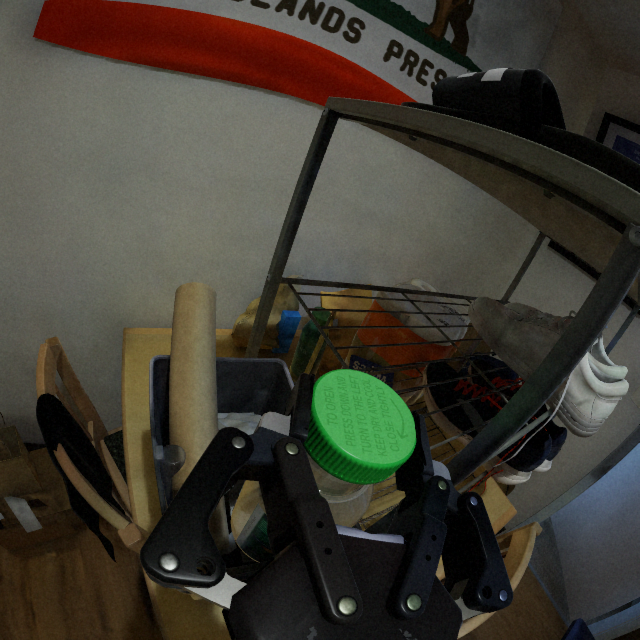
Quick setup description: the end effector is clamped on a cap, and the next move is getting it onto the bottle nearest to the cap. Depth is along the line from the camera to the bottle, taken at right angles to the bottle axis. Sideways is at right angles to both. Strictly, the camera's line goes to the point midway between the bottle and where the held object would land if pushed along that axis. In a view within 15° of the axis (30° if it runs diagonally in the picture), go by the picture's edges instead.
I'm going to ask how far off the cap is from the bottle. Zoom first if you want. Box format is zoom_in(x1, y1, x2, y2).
zoom_in(250, 340, 440, 530)
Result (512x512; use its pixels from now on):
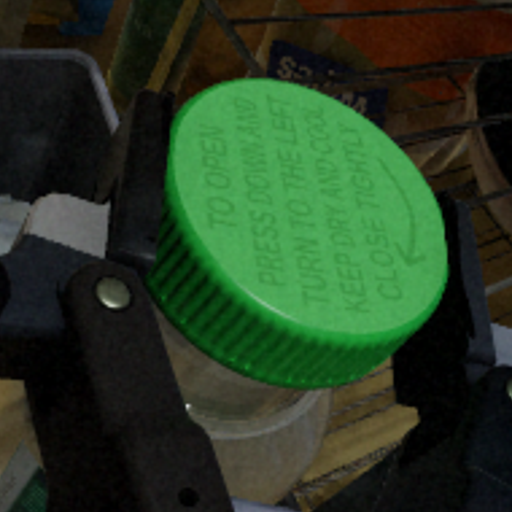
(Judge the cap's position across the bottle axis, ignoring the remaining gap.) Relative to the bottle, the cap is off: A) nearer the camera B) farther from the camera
A
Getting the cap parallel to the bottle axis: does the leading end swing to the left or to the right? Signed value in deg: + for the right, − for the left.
+4
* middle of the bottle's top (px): (248, 276)
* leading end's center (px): (273, 248)
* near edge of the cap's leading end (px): (197, 351)
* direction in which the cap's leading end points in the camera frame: [-0.40, 0.75, 0.52]
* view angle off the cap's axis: 45°
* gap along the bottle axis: 13 mm
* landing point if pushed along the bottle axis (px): (246, 285)
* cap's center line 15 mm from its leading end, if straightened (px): (308, 199)
